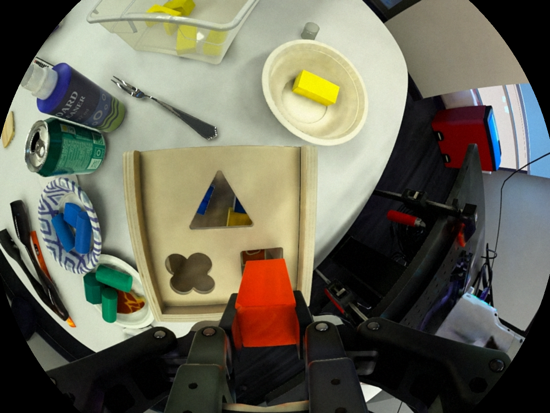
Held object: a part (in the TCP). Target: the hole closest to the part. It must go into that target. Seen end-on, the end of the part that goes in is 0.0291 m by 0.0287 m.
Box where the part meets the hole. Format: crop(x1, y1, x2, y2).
crop(190, 200, 330, 340)
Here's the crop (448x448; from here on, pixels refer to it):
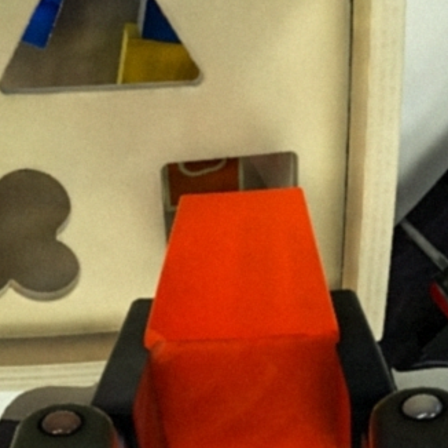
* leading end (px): [246, 245]
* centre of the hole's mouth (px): [232, 219]
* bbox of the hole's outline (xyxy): [160, 150, 298, 282]
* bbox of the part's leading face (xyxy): [180, 184, 309, 299]
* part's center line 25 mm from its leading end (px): [248, 298]
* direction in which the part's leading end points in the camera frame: [-0.05, -0.10, 0.99]
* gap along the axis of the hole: 12.9 mm
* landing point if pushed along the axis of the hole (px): [235, 220]
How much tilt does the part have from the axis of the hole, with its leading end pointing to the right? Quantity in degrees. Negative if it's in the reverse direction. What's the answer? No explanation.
10
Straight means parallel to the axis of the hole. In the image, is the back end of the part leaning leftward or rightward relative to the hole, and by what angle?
Leftward, 10°
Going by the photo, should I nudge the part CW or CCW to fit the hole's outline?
Nudge it 3° CW.
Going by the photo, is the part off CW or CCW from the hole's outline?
It's off 3° CCW.
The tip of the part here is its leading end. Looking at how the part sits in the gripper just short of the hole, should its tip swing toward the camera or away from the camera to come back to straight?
Its tip should swing 9° toward the camera.
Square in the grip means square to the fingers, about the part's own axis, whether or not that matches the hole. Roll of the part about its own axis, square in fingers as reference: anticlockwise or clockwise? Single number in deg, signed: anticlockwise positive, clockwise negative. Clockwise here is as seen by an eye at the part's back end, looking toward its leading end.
1
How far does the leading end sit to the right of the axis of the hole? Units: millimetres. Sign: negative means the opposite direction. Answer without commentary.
0.6
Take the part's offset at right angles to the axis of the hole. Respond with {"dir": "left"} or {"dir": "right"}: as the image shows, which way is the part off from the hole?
{"dir": "right"}
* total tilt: 13°
